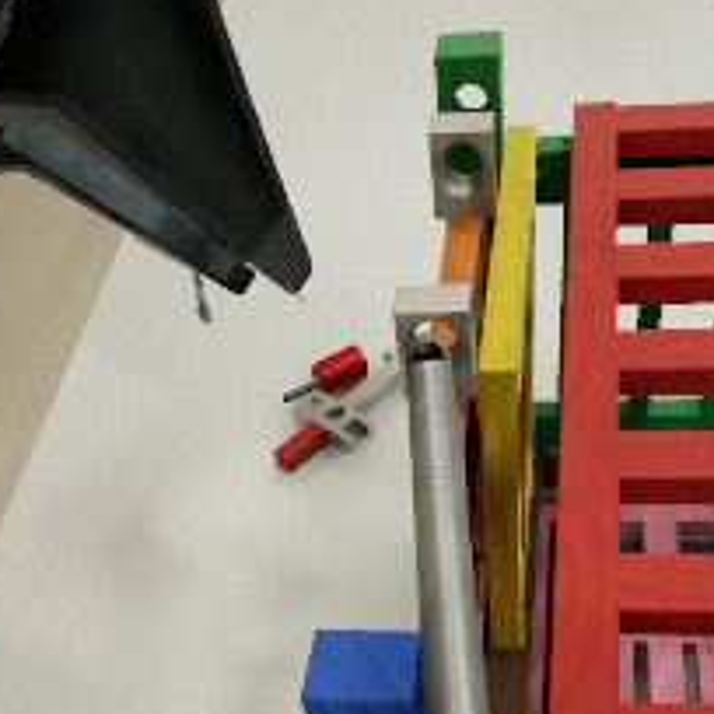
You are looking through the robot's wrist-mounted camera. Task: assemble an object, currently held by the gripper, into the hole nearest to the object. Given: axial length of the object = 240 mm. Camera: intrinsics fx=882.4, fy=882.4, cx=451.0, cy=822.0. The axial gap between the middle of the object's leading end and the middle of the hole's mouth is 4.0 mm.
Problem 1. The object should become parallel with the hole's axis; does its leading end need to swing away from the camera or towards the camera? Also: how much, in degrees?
7° towards

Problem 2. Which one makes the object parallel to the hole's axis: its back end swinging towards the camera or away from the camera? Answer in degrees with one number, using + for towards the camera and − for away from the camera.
-7

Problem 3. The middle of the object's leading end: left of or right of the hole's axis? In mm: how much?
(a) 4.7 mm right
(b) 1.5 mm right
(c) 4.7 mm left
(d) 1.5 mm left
d

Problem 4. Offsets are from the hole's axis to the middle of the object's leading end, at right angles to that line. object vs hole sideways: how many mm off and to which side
1.5 mm, left

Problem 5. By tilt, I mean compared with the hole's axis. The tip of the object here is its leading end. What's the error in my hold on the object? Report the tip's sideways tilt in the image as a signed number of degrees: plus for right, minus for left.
-7°

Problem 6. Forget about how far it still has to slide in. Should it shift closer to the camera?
No
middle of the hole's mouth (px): (434, 348)
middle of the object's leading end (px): (426, 343)
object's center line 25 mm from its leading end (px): (433, 422)
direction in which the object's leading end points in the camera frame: [-0.06, -0.82, 0.57]
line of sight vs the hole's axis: 33°
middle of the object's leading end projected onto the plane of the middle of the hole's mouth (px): (429, 330)
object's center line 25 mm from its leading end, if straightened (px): (411, 435)
